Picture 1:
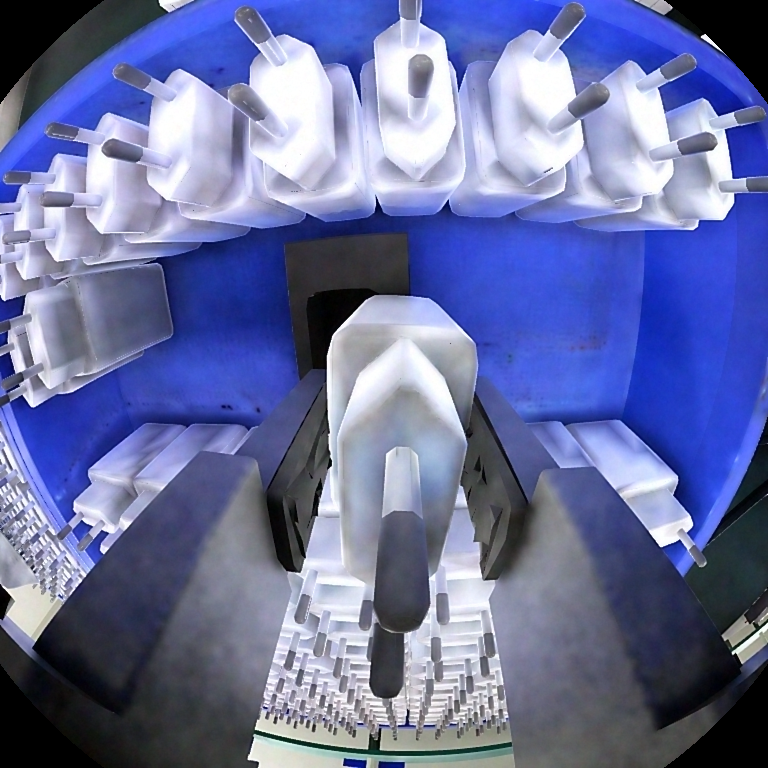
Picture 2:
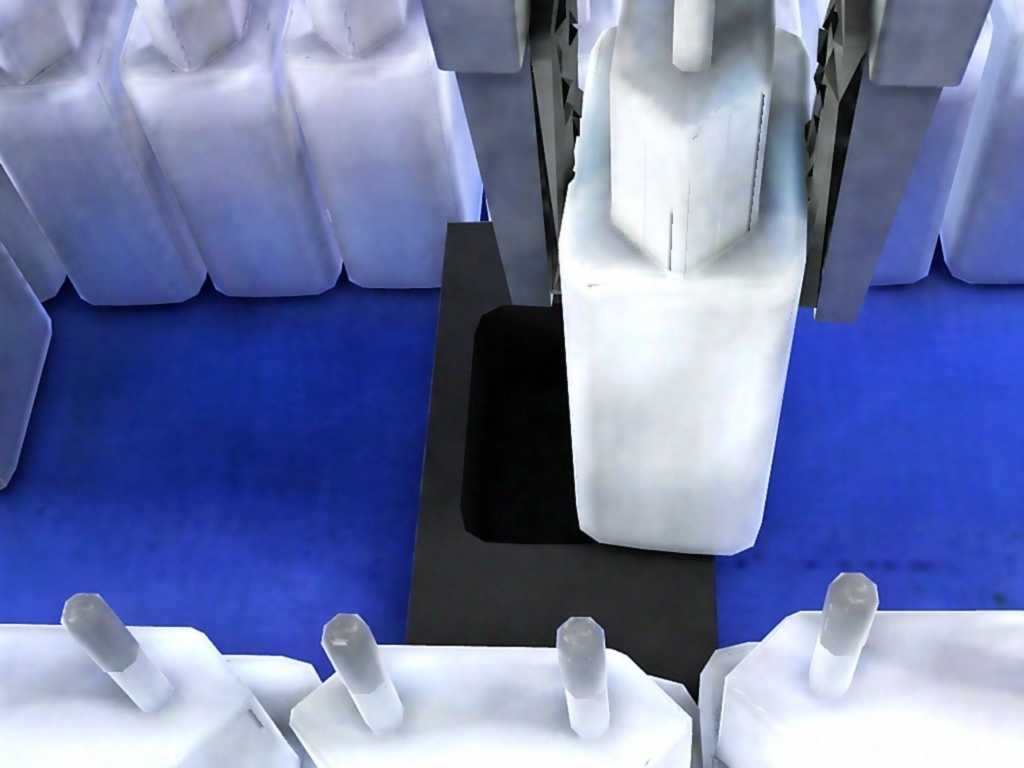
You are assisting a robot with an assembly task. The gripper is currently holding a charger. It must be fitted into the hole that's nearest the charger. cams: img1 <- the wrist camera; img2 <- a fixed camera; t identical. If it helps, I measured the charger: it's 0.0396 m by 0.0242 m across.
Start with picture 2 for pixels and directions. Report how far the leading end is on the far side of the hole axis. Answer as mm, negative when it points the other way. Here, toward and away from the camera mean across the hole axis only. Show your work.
Picture 2: leading end at [676, 427], hole at [554, 416]
Picture 1: leading end at [398, 356], hole at [346, 349]
Let g be the gap along the axis, d the offset away from picture 2's camera, and s the offset to the right in picture 2
s ≈ 16.8 mm
In picture 2 it looks -3.5 mm out along the axis: 0.54 g + 0.84 d - 0.07 s = -3.5
In picture 1 it looks -7.2 mm out along the axis: 0.32 g - 0.74 d - 0.59 s = -7.2
Solving: g = 0.8 mm, d = -3.3 mm
Answer: -3.3
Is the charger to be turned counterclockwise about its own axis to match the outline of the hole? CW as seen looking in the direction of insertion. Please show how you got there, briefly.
Across its leading end, its midline runs from [589, 420] to [765, 434]
Matched to the hole, that would run from [588, 427] to [765, 427]
So it's rolled about 6° clockwise
Answer: Yes
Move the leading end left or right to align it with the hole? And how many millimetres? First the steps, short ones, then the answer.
Leading end at [676, 427], hole at [554, 416]
Gap along the axis ≈ 0.8 mm
Pushed straight in, it lands at [676, 430]
Its miss has a component of 120.5 px right
Scale that way ≈ 7.18 px/mm
Offset = 120.5 / 7.18 = 16.8 mm
Answer: Left, 16.8 mm
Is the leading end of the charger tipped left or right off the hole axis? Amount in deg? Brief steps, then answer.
Leading end at [676, 427]
50 mm back along its center line: [689, 171]
If it were straight, that would be at [681, 176]
The difference has a component of 8.4 px right
At about 9.47 px/mm, that's 8.4 / 9.47 = 0.9 mm
Its tail end leans asin(0.9 / 50) = 1° that way, so its leading end points left
Answer: Left, 1°
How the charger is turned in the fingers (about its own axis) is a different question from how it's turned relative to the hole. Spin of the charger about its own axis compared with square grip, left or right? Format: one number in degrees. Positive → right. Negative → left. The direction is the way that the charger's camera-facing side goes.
-1
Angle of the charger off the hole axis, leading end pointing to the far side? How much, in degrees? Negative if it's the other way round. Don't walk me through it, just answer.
-1
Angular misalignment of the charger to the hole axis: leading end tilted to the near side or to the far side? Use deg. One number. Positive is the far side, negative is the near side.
-1
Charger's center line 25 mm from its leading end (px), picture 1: [398, 382]
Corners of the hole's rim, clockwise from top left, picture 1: [304, 292], [381, 286], [387, 404], [318, 405]
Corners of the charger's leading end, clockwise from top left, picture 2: [604, 308], [770, 320], [759, 564], [571, 545]
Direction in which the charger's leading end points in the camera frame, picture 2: [0.07, 0.57, 0.82]
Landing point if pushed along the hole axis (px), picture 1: [398, 355]
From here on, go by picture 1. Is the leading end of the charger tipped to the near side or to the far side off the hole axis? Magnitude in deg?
Far side, 1°
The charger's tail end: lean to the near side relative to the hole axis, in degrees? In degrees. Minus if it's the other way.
1
